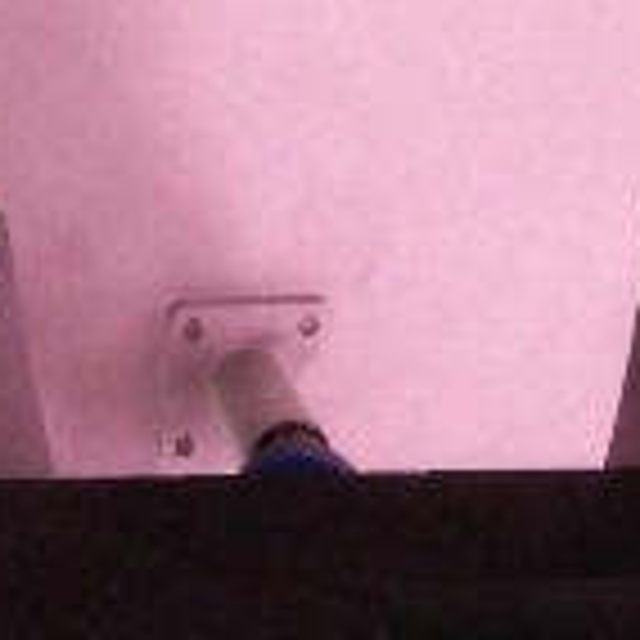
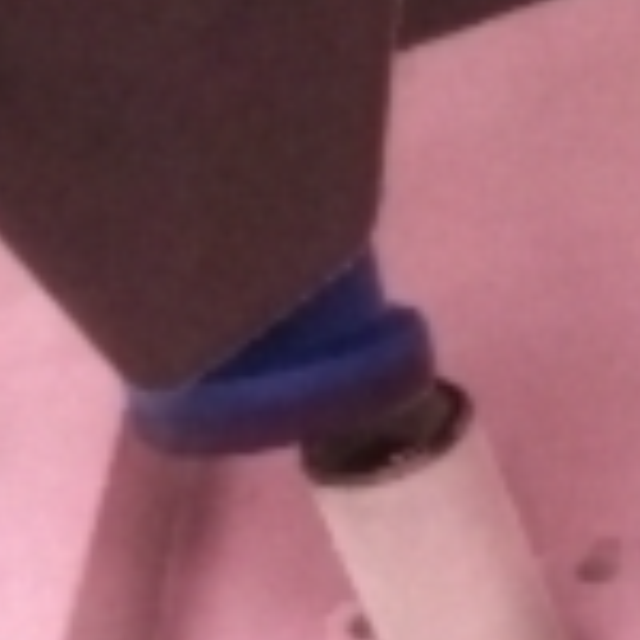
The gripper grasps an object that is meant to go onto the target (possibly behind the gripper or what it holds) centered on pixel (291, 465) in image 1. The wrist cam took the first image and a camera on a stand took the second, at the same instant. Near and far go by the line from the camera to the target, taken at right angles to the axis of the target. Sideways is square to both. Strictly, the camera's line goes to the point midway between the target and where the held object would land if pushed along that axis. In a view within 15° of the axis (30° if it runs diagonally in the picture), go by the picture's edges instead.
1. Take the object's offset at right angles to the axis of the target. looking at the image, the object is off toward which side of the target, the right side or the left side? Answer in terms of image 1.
the left side
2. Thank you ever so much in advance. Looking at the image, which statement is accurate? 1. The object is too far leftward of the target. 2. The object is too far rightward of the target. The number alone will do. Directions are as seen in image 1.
1
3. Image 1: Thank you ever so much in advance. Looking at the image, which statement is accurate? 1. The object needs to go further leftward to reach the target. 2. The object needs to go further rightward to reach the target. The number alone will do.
2
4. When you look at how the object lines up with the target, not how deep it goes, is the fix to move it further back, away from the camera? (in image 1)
No
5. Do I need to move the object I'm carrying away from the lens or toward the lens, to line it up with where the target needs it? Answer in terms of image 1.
I need to move it toward the lens.
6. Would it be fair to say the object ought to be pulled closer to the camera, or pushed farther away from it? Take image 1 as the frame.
pulled
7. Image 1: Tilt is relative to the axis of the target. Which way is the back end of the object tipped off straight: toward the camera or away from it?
The back end is tipped toward the camera.
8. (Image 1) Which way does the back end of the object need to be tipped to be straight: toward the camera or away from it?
The back end needs to be tipped away from the camera.
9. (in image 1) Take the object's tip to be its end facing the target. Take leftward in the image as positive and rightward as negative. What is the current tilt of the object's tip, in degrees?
-10°
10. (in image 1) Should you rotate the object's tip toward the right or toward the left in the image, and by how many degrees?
Toward the left, 10°
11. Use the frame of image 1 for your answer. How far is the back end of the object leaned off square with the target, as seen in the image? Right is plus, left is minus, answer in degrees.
-10°
